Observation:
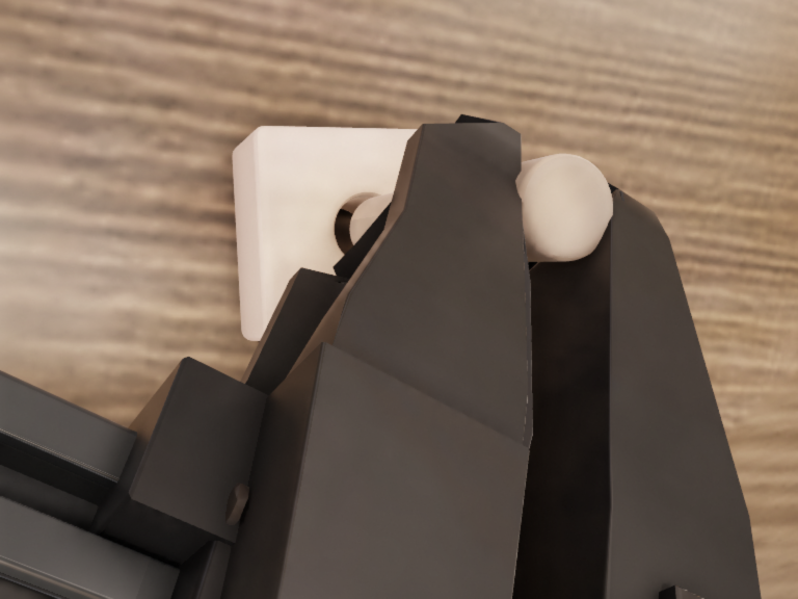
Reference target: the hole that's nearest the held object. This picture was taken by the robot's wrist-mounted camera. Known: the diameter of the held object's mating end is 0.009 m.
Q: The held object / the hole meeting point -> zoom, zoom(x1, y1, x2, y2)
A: zoom(280, 130, 440, 290)
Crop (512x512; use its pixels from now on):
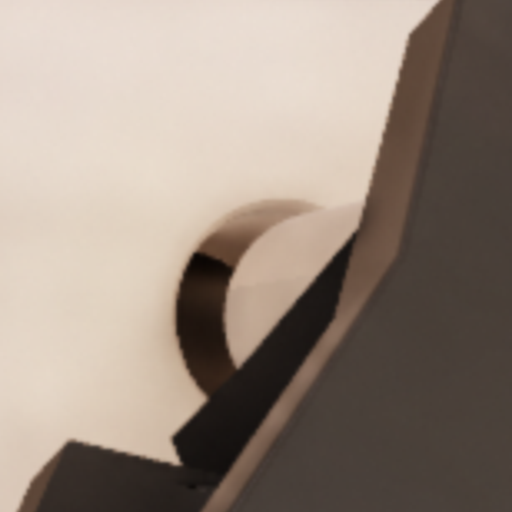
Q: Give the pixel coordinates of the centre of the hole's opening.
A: (290, 318)
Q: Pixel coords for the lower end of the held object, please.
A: (325, 319)
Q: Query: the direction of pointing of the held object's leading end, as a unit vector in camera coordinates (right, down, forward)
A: [-0.33, -0.02, 0.94]
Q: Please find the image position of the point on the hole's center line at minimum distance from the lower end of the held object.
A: (308, 313)
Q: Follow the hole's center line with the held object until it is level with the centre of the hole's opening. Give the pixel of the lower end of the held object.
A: (308, 324)
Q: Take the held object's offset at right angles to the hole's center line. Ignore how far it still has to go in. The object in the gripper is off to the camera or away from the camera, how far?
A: Away from the camera, 0.7 mm.
